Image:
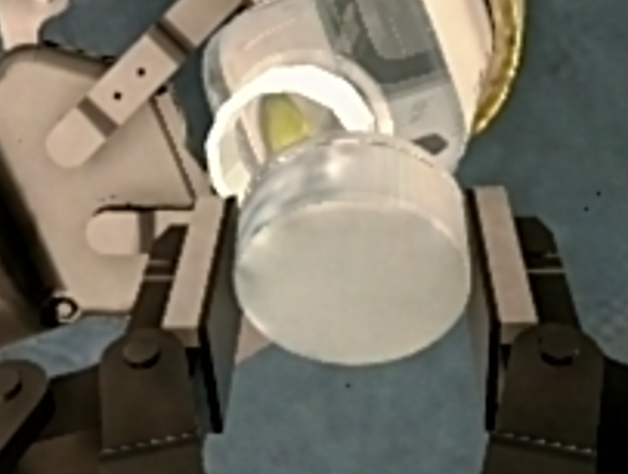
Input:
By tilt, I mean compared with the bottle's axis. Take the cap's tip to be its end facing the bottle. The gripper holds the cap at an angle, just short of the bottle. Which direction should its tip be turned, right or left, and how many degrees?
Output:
Right, 10 degrees
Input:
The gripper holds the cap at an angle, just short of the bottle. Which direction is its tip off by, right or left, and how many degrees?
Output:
Left, 10 degrees
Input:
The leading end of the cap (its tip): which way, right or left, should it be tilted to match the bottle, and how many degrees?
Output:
Right, 10°
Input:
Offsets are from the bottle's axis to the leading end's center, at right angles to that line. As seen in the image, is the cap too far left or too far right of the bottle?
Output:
Too far right
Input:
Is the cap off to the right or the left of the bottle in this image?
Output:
The right
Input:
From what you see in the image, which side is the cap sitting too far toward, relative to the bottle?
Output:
The right
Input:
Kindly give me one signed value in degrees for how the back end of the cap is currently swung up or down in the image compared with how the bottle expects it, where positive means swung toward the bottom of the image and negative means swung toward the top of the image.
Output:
+19°
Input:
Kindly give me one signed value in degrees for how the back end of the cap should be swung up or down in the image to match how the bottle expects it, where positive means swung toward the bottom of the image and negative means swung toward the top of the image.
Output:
-19°
